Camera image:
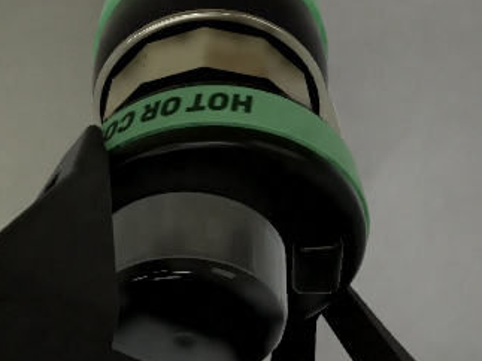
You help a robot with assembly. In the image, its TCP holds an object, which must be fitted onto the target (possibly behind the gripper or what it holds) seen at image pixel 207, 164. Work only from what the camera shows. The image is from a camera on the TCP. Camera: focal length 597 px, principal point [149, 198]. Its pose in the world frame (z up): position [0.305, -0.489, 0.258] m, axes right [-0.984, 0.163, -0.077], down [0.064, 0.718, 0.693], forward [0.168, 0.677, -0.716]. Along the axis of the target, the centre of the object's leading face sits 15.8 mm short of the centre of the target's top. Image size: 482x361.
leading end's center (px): [212, 192]
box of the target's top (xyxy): [96, 68, 321, 238]
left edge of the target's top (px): [97, 164]
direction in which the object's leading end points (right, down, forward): [0.08, -0.70, 0.71]
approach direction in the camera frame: [0.08, -0.69, 0.72]
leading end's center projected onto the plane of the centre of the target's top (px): [212, 155]
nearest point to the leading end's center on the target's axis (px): [206, 201]
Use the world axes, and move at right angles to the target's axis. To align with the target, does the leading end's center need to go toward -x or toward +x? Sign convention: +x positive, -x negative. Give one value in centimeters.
0.19
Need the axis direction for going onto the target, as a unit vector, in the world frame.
[0.00, 0.00, -1.00]
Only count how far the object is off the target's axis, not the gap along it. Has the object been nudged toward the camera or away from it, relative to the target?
Toward it
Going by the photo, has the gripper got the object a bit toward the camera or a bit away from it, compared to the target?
A bit toward the camera, 3.5 mm.
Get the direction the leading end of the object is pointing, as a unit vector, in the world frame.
[-0.01, -0.01, -1.00]
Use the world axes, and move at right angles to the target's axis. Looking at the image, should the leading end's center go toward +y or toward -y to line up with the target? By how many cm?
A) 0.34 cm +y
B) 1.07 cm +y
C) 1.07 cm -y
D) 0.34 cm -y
A
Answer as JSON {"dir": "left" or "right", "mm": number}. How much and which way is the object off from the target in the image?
{"dir": "right", "mm": 1.5}
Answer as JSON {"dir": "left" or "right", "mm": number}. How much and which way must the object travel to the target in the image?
{"dir": "left", "mm": 1.5}
